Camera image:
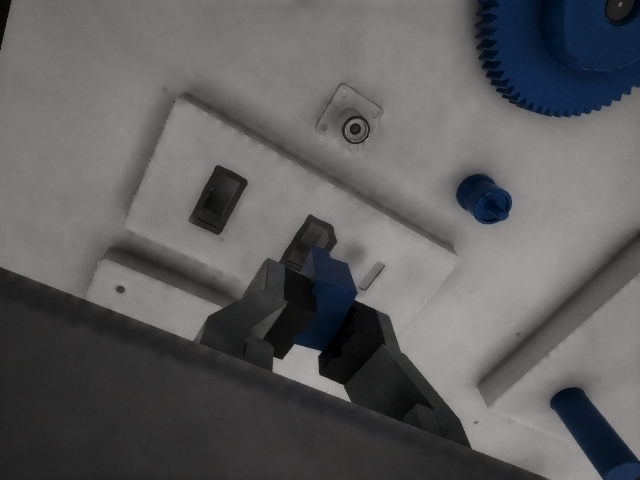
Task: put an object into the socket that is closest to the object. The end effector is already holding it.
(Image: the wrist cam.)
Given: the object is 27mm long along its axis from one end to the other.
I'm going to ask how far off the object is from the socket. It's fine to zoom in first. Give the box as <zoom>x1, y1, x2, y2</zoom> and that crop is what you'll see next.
<zoom>210, 170, 400, 360</zoom>
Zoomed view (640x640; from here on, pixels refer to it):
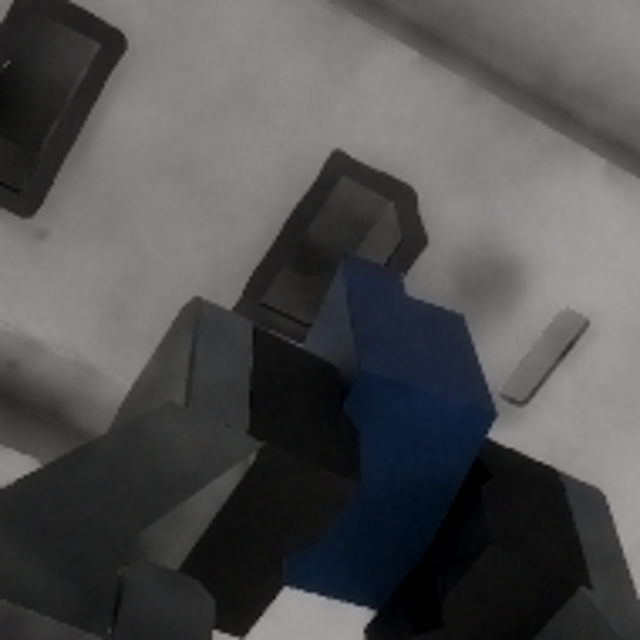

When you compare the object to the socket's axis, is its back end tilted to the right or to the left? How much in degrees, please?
2° right

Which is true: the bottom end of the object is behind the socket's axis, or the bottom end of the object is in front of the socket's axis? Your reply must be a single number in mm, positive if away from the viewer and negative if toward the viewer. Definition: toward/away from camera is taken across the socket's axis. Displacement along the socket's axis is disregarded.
0.0

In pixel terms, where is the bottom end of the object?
(349,336)

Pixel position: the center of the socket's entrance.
(337,261)

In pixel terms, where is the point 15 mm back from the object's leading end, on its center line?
(363,417)

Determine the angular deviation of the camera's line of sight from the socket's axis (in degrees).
29

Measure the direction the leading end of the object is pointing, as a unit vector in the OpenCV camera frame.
[-0.10, -0.41, 0.91]

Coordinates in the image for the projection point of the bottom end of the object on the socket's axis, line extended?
(344,337)

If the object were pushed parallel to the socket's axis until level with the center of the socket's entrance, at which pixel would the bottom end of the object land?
(342,260)
